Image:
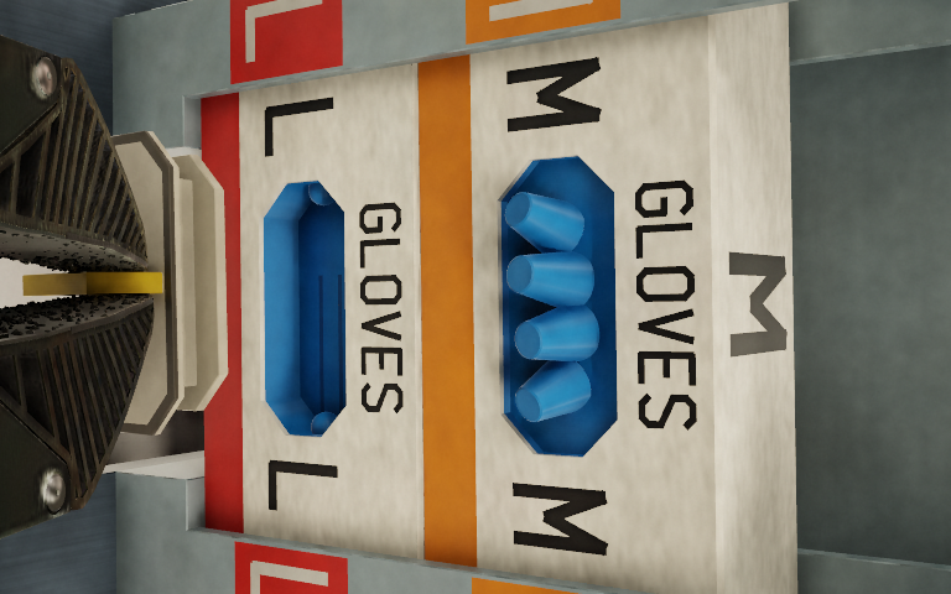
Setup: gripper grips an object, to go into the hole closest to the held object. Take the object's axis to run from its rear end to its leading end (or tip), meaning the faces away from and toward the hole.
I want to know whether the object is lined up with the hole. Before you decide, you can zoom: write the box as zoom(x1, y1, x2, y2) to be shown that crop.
zoom(0, 50, 530, 580)
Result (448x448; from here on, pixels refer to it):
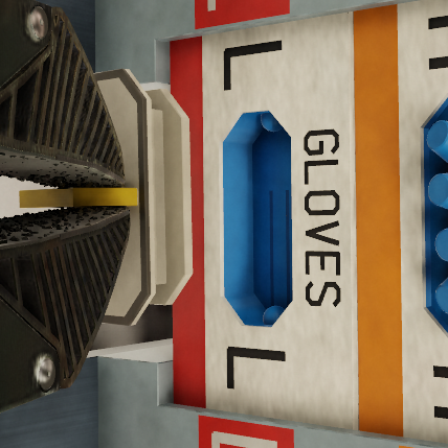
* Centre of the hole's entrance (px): (254, 218)
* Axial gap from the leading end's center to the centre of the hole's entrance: 36 mm
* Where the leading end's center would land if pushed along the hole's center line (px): (260, 198)
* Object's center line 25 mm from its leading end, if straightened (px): (65, 196)
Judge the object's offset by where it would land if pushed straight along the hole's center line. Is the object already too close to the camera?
Yes
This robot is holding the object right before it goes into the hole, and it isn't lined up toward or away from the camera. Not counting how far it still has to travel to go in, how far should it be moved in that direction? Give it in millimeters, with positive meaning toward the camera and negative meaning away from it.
-2 mm
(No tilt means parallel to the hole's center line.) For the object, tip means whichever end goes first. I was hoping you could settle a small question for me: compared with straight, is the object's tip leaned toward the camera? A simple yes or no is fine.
Yes
